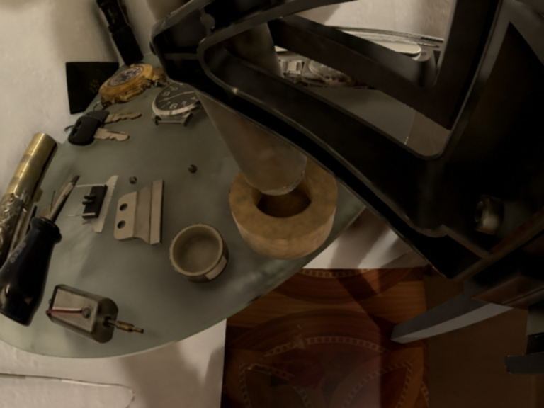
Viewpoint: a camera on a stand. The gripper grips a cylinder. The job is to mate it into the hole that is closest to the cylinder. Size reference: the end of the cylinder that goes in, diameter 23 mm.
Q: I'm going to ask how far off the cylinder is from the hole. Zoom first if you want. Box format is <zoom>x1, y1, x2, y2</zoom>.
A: <zoom>140, 20, 410, 290</zoom>
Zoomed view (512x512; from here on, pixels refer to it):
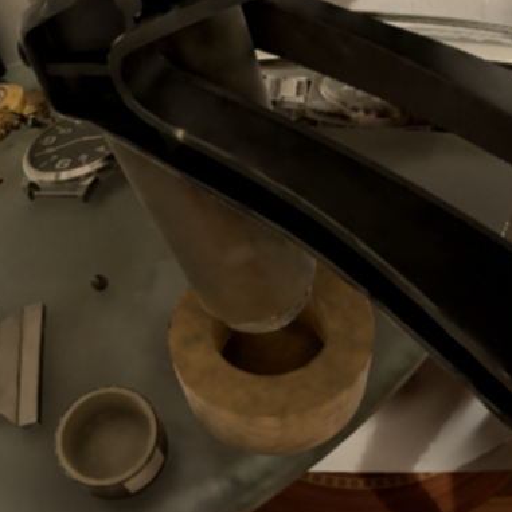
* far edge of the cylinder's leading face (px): (259, 257)
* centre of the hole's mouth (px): (270, 323)
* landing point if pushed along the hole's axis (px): (265, 312)
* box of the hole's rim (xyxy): [210, 278, 330, 375]
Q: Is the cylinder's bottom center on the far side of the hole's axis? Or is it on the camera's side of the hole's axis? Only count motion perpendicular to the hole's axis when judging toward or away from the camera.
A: far side
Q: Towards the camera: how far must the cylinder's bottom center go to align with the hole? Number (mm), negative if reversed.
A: 2.9
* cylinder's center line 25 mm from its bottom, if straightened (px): (251, 193)
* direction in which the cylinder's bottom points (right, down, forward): [0.27, 0.53, 0.80]
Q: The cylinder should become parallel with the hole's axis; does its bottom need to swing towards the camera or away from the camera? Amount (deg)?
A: 1.2 deg away
